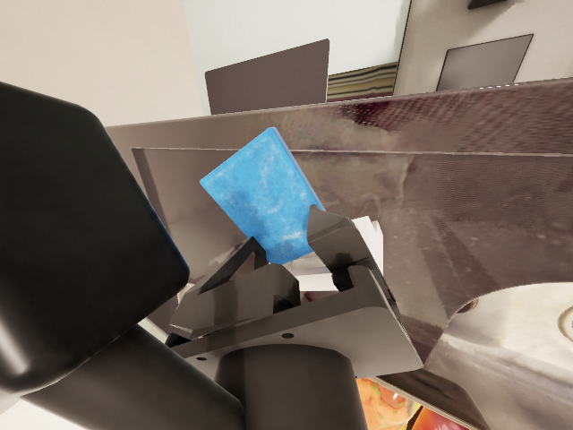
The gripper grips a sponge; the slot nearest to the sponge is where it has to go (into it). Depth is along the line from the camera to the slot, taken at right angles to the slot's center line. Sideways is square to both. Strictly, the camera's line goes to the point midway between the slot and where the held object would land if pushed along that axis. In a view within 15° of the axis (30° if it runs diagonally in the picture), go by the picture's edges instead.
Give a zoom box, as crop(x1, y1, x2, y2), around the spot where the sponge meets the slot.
crop(230, 120, 410, 300)
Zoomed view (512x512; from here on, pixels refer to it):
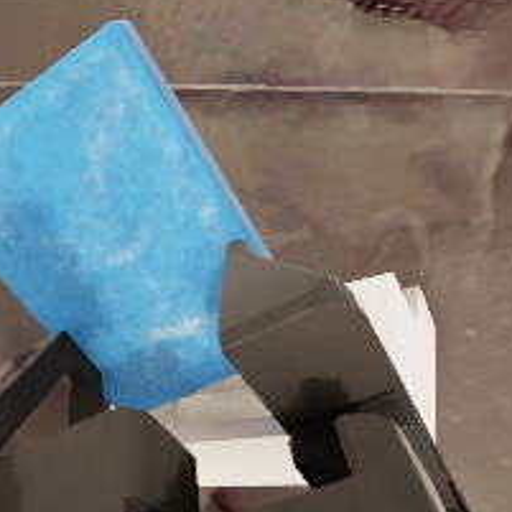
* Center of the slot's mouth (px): (231, 390)
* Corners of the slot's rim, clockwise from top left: (160, 377), (335, 346), (332, 409), (141, 428)
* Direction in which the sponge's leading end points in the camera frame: [0.54, 0.76, 0.36]
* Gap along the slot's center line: 15.7 mm
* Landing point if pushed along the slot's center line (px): (234, 393)
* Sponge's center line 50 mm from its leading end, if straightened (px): (132, 266)
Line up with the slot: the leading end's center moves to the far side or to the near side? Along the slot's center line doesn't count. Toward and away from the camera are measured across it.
Far side
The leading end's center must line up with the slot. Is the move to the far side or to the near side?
Far side
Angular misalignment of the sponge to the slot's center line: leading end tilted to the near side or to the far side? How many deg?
Near side, 4.5°
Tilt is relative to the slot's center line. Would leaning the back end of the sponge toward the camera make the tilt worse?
No
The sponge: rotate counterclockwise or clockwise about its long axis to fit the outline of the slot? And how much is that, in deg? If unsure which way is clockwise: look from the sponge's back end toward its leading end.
Clockwise, 17.7°
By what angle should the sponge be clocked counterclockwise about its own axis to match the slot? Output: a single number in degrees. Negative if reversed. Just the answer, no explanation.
-17.7
